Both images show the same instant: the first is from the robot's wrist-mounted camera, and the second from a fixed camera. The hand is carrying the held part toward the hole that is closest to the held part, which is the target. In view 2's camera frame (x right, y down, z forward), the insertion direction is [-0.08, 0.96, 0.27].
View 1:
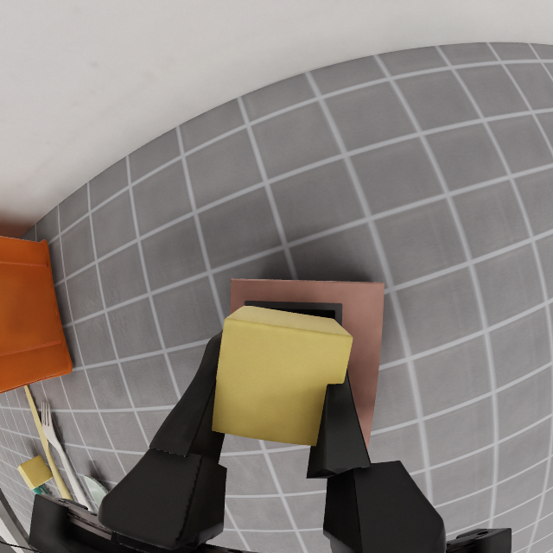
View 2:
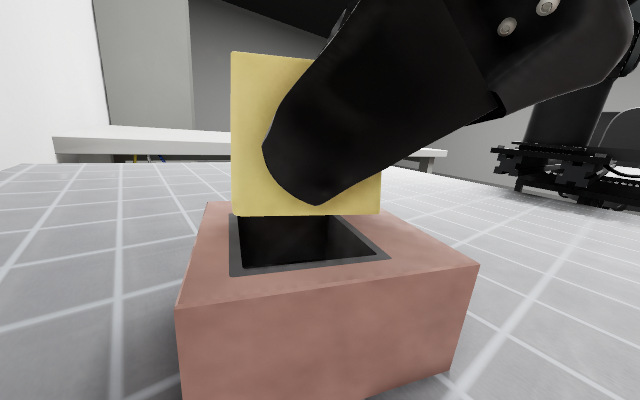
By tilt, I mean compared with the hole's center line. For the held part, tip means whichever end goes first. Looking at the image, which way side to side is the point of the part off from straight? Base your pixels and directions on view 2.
Right
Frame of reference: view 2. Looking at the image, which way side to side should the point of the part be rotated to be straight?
Left
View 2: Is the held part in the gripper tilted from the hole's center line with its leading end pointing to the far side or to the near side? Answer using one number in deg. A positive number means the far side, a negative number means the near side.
-11
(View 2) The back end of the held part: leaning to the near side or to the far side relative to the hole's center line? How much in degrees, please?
11° to the far side
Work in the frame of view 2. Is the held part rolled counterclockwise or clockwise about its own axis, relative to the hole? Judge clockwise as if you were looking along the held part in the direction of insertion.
clockwise
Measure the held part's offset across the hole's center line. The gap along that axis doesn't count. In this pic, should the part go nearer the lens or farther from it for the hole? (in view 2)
Farther
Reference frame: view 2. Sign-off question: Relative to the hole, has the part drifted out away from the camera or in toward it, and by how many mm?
In toward the camera, 1.6 mm
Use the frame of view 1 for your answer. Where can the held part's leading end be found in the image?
(281, 355)
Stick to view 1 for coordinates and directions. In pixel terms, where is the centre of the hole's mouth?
(290, 351)
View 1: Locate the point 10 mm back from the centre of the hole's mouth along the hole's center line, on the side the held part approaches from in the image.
(284, 357)
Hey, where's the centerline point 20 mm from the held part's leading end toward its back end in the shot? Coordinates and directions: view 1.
(279, 372)
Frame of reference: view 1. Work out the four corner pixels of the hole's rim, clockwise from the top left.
(250, 306), (335, 310), (330, 394), (249, 386)
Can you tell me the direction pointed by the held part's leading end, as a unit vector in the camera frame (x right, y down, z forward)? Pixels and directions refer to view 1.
[0.05, 0.01, 1.00]
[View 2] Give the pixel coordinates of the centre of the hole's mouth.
(298, 232)
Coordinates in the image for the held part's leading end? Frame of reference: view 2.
(300, 207)
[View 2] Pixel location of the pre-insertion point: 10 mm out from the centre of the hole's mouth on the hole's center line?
(300, 202)
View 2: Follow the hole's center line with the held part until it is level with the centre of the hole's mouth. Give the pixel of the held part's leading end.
(298, 234)
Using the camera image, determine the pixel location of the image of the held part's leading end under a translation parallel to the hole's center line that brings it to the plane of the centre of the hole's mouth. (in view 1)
(286, 350)
